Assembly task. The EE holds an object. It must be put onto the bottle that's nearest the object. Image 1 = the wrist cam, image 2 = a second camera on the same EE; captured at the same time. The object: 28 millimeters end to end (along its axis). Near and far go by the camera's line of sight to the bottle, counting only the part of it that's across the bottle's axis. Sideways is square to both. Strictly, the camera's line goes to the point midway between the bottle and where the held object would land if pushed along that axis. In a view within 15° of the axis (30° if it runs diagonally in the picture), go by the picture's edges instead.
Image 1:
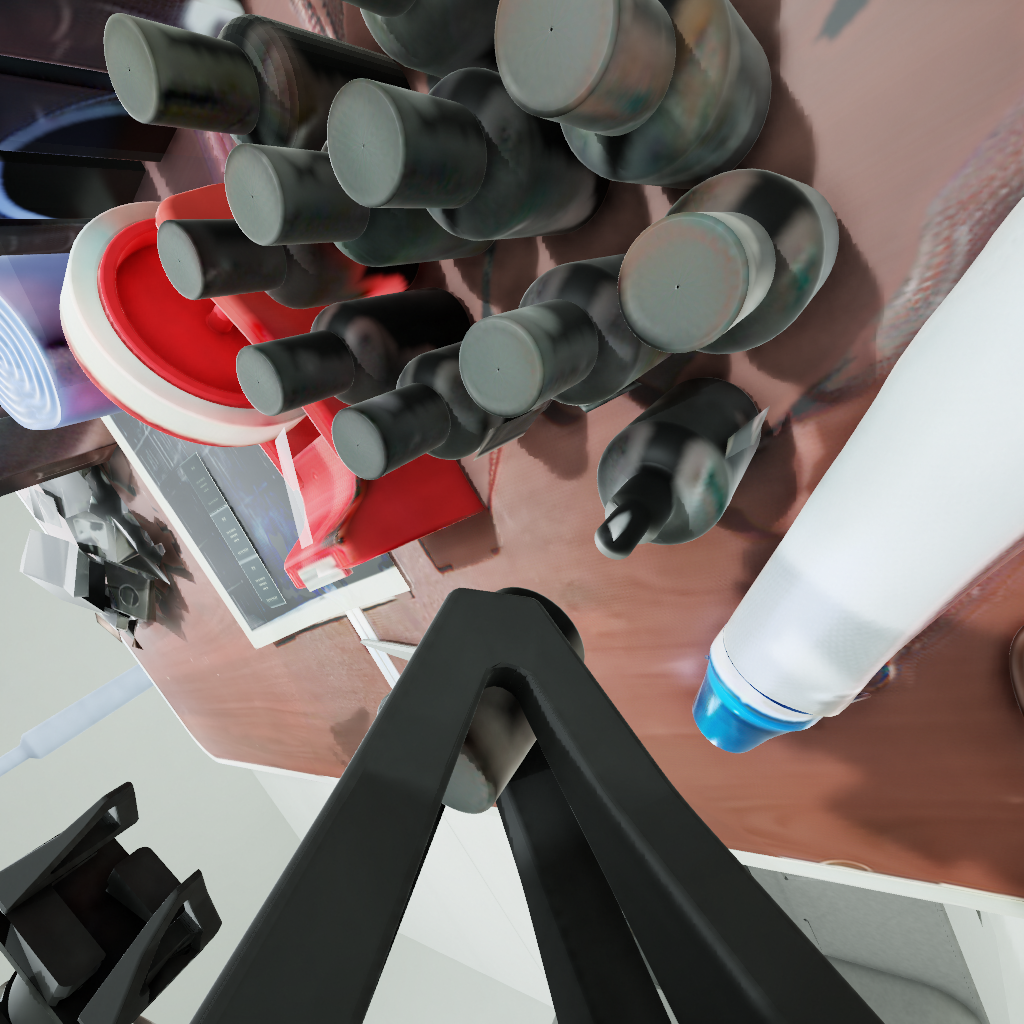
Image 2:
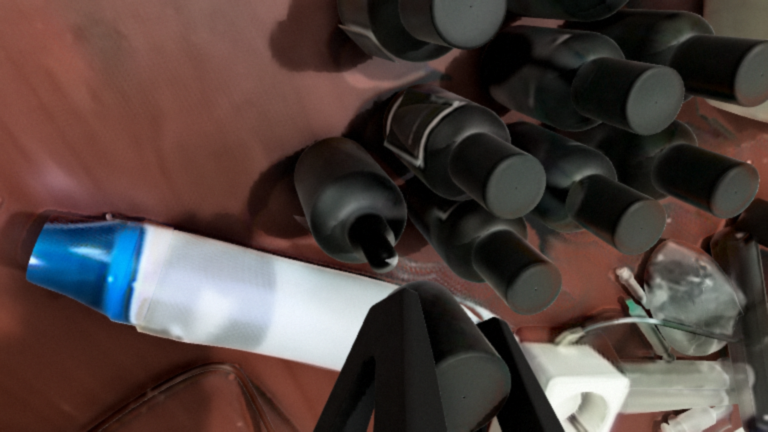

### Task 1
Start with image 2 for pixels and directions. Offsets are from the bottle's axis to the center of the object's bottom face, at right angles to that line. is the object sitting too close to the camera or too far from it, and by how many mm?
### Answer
too close to the camera, 2 mm
